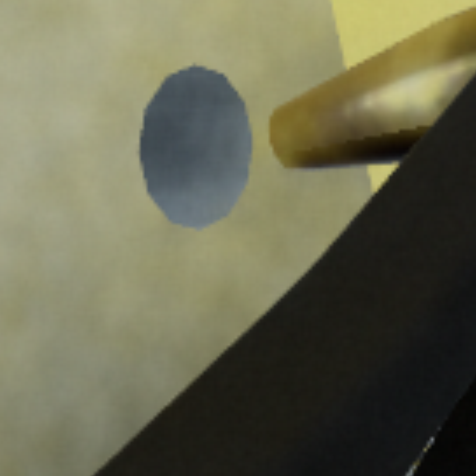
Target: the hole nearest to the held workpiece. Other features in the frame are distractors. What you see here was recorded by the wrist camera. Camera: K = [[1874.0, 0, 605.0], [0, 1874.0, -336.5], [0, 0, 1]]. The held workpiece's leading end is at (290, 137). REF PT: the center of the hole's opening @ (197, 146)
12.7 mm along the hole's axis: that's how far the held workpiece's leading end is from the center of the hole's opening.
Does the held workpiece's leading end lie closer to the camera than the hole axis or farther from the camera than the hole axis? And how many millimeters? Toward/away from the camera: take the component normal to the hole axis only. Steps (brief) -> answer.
Leading end at (290, 137), hole at (197, 146)
Gap along the axis ≈ 12.7 mm
Pushed straight in, it lands at (162, 150)
Its miss has a component of 35.7 px closer to the camera
Scale that way ≈ 9.17 px/mm
Offset = 35.7 / 9.17 = 3.9 mm
Answer: Closer, 3.9 mm
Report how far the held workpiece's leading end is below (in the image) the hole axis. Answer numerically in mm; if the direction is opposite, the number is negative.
0.0
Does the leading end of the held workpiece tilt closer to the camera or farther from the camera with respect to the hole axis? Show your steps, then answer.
If it were straight, the held workpiece would be seen about 50° from end-on
It's seen about 54° from end-on
Its rear end leans 54 - 50 = 4° farther from the camera, so its leading end points closer to the camera
Answer: Closer
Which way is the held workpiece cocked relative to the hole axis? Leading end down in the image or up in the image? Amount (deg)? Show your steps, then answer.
Leading end at (290, 137)
10 mm back along its center line: (402, 103)
If it were straight, that would be at (399, 126)
The difference has a component of 22.9 px up in the image
At about 14.49 px/mm, that's 22.9 / 14.49 = 1.6 mm
Its rear end leans asin(1.6 / 10) = 9° that way, so its leading end points down in the image
Answer: Down, 9°
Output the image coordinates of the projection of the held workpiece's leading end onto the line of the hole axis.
(324, 133)
